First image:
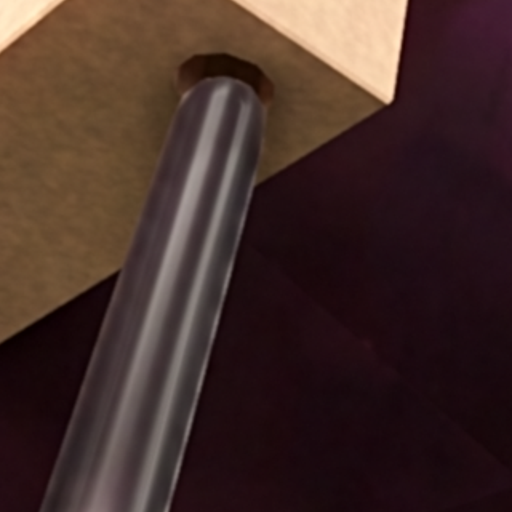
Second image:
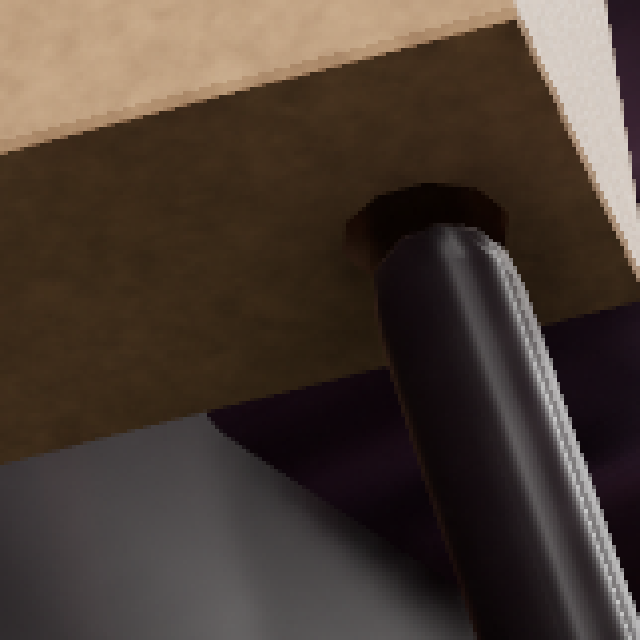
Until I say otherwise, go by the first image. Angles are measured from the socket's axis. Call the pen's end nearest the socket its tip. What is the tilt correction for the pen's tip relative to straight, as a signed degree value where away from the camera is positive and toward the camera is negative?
-12°
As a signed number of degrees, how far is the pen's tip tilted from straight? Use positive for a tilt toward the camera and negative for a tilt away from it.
-12°
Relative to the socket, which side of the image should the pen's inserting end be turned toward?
Left
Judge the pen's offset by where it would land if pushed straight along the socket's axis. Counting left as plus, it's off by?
-0.6 mm
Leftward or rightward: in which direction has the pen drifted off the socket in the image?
Rightward
